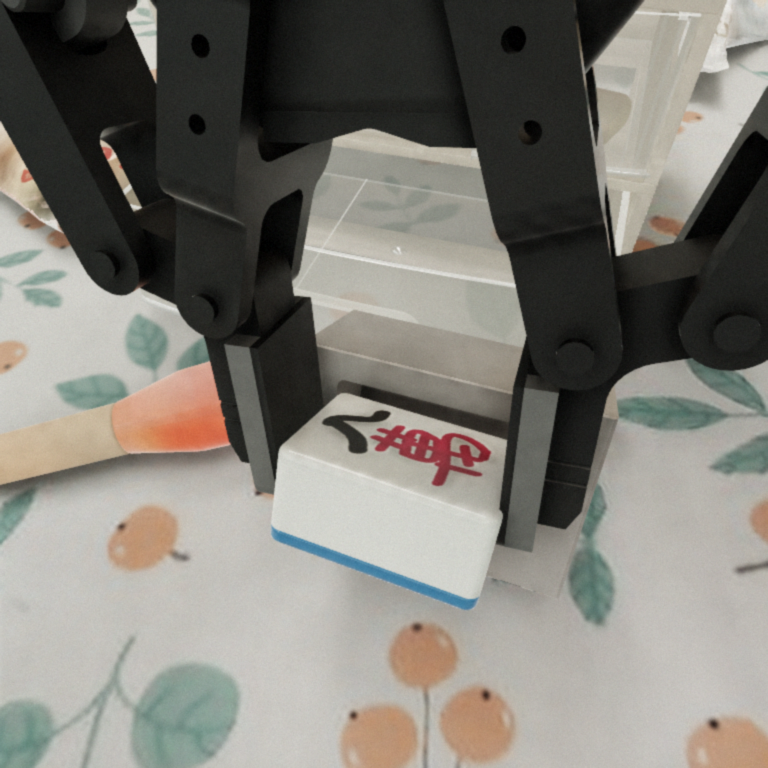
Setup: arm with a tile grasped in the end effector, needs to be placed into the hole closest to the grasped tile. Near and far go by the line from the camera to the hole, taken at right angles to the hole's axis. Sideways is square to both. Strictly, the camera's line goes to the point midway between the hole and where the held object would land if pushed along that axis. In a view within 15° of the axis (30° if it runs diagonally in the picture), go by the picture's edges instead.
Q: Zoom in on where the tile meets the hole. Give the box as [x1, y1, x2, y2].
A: [270, 240, 600, 570]
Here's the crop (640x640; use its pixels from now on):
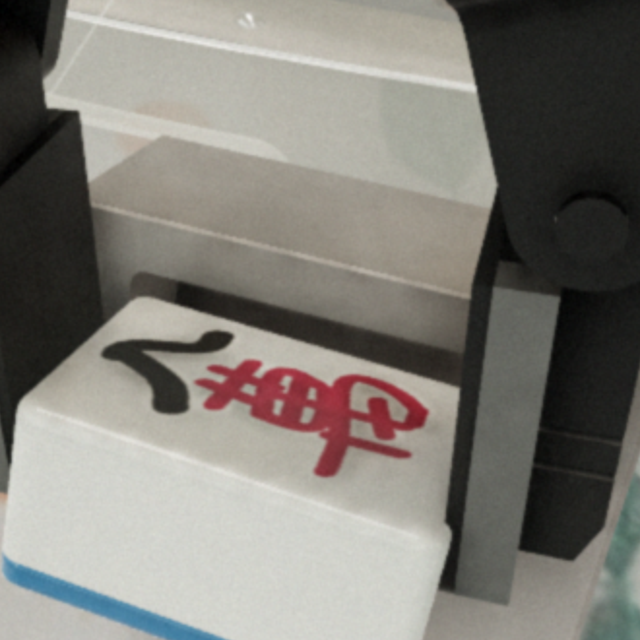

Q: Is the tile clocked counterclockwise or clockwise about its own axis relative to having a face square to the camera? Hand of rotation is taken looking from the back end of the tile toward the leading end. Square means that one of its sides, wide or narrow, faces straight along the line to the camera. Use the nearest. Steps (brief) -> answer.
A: Across its leading end, its midline runs from (127, 366) to (461, 470)
Square to the camera, that would run from (140, 326) to (442, 509)
So it's rolled about 16° counterclockwise
=> Counterclockwise

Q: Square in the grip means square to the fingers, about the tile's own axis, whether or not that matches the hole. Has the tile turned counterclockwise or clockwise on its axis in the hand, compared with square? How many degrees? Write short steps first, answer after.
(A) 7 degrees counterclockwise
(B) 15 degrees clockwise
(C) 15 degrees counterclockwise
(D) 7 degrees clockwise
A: Across its leading end, its midline runs from (127, 366) to (461, 470)
Square in the fingers, that would run from (126, 386) to (466, 449)
So it's rolled about 7° clockwise
=> D

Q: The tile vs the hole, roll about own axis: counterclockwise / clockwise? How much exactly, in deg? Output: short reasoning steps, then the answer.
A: Across its leading end, its midline runs from (127, 366) to (461, 470)
Matched to the hole, that would run from (127, 370) to (462, 466)
So it's rolled about 1° clockwise
=> Clockwise, 1 degree

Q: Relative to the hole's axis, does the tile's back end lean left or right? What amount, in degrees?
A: Left, 1 degree

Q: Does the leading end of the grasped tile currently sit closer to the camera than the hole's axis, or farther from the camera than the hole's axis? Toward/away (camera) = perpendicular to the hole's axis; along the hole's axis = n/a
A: Farther

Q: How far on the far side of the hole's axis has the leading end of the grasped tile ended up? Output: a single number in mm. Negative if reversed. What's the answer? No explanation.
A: 1.3
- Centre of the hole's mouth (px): (290, 397)
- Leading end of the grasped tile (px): (288, 416)
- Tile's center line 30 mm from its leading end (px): (208, 552)
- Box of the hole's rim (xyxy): [114, 268, 493, 527]
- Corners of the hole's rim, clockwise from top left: (132, 268), (493, 361), (450, 527), (114, 428)
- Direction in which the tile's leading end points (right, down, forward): [0.31, -0.33, 0.89]
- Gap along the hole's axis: 2.0 mm
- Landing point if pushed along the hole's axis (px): (292, 409)
